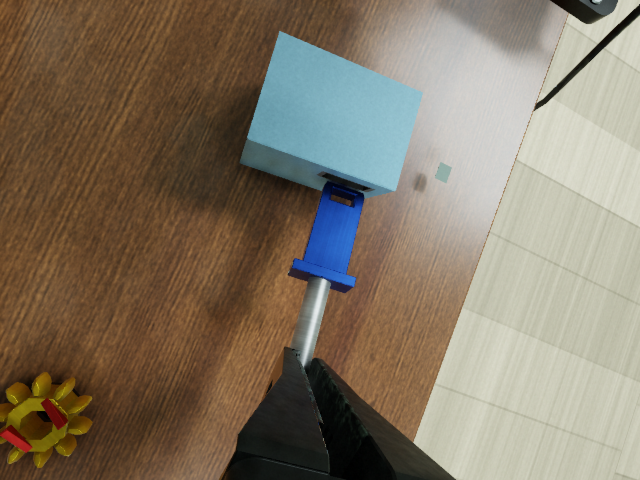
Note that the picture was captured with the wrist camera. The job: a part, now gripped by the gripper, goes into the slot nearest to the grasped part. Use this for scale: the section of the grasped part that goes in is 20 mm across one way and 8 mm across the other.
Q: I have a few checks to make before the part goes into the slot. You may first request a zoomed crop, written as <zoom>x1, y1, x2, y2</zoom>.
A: <zoom>220, 100, 440, 320</zoom>
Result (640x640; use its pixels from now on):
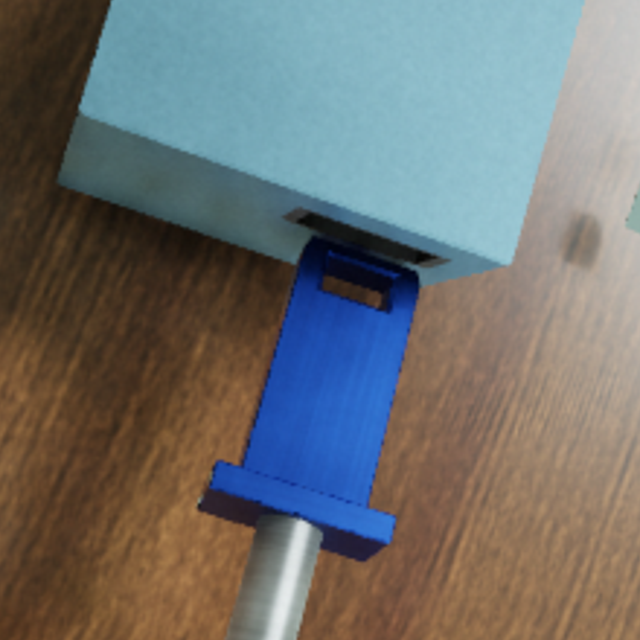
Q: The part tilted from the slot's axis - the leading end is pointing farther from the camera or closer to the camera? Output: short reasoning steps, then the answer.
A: If it were straight, the part would be seen about 79° from end-on
It's seen about 60° from end-on
Its back end leans 79 - 60 = 19° closer to the camera, so its leading end points farther from the camera
Answer: Farther
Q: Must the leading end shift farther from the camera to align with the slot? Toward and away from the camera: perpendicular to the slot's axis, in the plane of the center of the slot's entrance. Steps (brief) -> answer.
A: Leading end at x=360, y=260, slot at x=365, y=239
Gap along the axis ≈ 2.2 mm
Pushed straight in, it lands at x=364, y=248
Its miss has a component of 9.0 px farther from the camera
Scale that way ≈ 1.31 px/mm
Offset = 9.0 / 1.31 = 6.9 mm
Answer: No
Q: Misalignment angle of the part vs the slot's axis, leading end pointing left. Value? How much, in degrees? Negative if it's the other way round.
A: 1
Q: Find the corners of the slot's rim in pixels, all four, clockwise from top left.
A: x=294, y=221, x=310, y=212, x=439, y=257, x=416, y=264
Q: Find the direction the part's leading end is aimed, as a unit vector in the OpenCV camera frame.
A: [0.25, -0.89, 0.37]
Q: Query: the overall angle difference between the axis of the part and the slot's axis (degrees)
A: 18
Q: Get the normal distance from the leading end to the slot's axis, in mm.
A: 6.9
